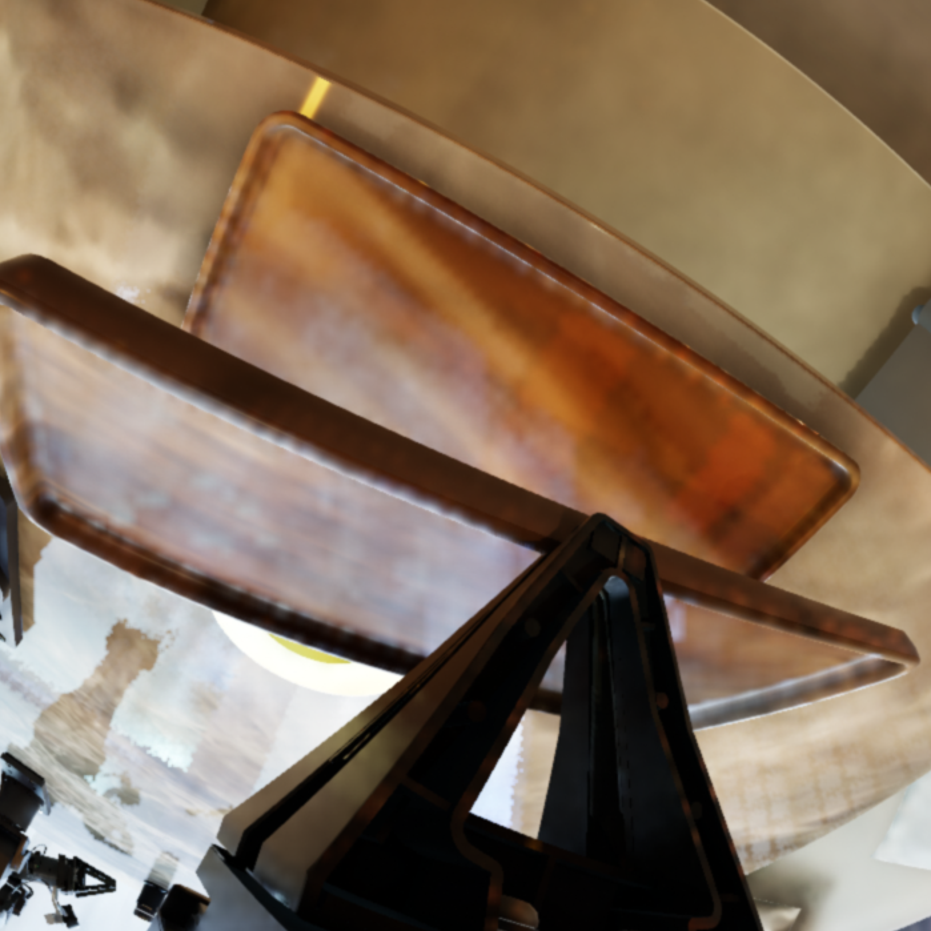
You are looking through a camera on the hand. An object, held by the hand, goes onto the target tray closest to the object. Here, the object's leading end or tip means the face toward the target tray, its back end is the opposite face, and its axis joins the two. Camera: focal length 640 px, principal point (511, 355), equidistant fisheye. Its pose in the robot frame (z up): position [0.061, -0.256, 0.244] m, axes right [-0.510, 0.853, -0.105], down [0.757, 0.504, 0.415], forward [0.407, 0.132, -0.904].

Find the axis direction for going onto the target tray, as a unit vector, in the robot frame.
[0.00, 0.00, -1.00]

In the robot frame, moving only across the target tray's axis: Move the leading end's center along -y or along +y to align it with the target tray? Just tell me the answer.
-y

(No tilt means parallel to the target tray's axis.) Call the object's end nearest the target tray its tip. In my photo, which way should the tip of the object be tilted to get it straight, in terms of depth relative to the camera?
Away from the camera

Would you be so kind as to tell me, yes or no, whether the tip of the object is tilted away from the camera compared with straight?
No

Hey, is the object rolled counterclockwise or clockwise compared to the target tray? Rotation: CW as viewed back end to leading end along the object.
Clockwise

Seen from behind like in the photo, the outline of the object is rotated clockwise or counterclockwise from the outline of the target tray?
clockwise

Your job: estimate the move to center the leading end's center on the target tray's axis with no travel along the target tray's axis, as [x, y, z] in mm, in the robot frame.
[-4.5, -3.1, 0.0]

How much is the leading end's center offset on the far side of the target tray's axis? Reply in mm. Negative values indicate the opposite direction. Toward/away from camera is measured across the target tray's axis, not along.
5.4

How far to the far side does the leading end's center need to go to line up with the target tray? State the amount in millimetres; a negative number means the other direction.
-5.4
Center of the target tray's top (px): (512, 433)
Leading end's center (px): (484, 597)
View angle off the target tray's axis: 32.1°
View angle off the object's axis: 68.9°
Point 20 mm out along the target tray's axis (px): (506, 466)

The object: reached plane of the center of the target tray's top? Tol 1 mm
No
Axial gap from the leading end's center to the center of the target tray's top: 72.3 mm
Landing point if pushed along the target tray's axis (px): (513, 446)
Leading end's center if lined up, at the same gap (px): (482, 582)
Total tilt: 22.0°
